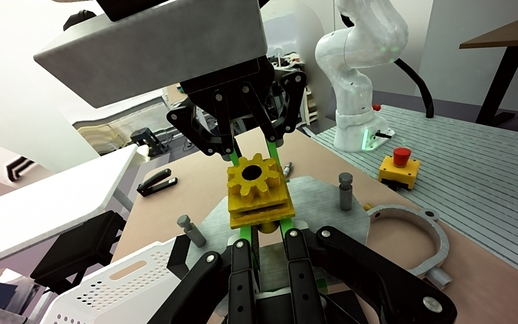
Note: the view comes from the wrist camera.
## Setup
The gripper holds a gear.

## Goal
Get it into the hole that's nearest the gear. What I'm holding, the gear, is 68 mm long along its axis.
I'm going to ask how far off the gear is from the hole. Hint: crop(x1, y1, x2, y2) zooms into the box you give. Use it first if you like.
crop(170, 120, 350, 300)
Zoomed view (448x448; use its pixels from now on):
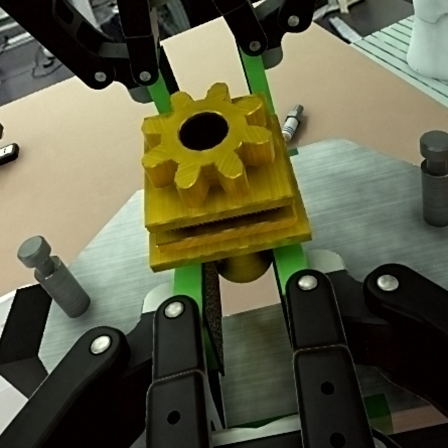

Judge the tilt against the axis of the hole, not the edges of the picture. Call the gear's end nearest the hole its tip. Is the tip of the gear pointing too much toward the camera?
No

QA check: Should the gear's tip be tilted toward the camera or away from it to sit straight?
The tip should be tilted 12° toward the camera.

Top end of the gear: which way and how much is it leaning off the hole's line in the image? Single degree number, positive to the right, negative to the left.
2°

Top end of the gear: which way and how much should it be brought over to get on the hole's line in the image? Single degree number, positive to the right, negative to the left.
-2°

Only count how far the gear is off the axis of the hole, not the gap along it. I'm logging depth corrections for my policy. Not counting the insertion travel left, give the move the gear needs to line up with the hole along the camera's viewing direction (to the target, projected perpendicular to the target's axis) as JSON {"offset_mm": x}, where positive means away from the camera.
{"offset_mm": 2.7}

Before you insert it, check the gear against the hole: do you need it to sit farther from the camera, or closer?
Farther

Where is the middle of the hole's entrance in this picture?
[251, 262]

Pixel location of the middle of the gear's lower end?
[242, 252]

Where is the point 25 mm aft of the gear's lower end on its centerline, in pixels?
[231, 217]

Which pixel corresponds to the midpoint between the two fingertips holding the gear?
[237, 229]

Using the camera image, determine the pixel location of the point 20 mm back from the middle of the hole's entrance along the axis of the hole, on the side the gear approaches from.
[238, 228]

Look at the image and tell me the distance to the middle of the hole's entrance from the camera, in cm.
17.7 cm

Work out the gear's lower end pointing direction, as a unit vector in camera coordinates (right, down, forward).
[0.18, 0.68, 0.71]

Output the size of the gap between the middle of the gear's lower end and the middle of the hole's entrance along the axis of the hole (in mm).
10.4 mm

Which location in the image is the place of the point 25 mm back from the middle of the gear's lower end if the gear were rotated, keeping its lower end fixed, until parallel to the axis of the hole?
[223, 205]

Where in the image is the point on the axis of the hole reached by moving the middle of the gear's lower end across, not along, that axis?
[244, 245]

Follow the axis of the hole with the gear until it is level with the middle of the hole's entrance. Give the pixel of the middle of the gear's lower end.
[249, 270]
